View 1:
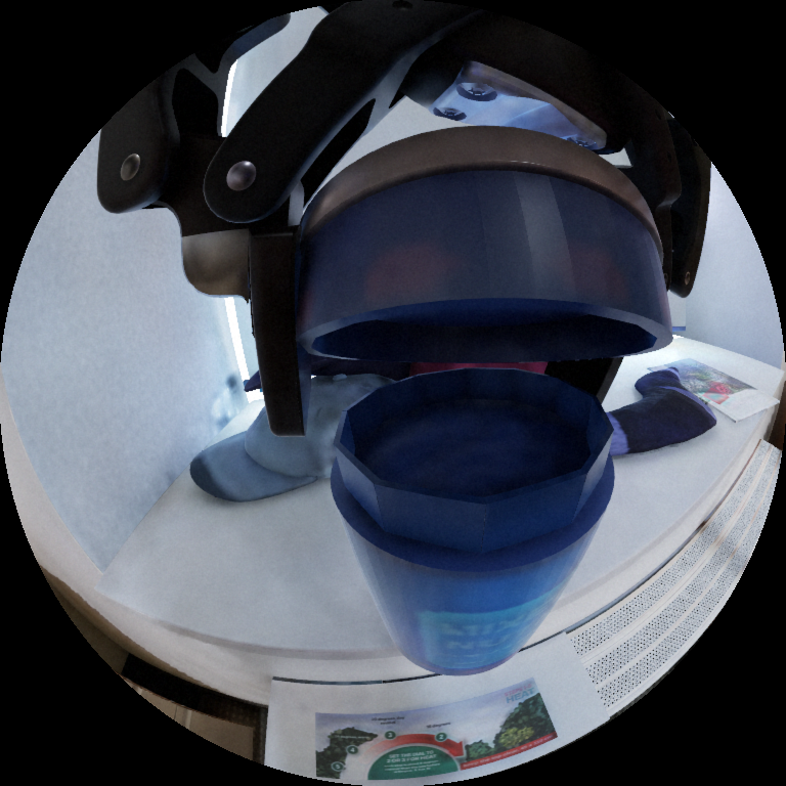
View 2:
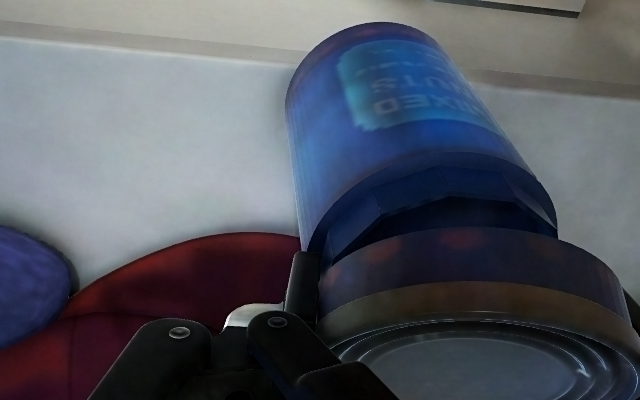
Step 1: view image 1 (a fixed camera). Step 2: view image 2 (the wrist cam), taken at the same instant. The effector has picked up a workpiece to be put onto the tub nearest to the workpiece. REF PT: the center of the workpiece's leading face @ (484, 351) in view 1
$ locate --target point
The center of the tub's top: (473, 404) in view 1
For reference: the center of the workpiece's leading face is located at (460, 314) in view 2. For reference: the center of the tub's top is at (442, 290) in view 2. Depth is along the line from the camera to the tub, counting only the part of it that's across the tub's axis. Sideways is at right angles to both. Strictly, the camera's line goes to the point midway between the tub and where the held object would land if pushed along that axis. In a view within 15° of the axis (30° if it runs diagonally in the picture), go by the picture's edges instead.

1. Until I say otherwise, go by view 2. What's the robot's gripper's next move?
Tilt the workpiece's rear end 16 degrees to the right and 10 degrees toward the viewer, pivoting on its leading end. Move the workpiece 2.0 mm to the left and 5.0 mm away from the viewer. Then slide it straight on.
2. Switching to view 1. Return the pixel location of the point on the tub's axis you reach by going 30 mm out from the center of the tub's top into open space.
(463, 273)
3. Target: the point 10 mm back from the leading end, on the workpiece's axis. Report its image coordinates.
(481, 304)
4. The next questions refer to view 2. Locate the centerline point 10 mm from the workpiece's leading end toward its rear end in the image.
(462, 353)
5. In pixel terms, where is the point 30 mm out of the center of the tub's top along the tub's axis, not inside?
(478, 384)
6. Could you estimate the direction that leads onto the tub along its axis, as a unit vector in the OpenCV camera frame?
[-0.11, -0.59, 0.80]
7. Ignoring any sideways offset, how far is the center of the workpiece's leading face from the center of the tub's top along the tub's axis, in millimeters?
13.6 mm
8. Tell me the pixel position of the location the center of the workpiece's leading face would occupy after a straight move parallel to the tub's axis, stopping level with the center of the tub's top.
(444, 276)
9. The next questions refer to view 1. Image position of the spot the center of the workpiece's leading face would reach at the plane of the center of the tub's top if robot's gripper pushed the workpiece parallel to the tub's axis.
(486, 411)
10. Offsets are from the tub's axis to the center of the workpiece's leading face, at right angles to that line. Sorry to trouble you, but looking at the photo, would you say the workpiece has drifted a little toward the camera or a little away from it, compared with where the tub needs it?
toward
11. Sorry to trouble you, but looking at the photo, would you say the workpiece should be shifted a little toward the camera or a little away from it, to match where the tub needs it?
away
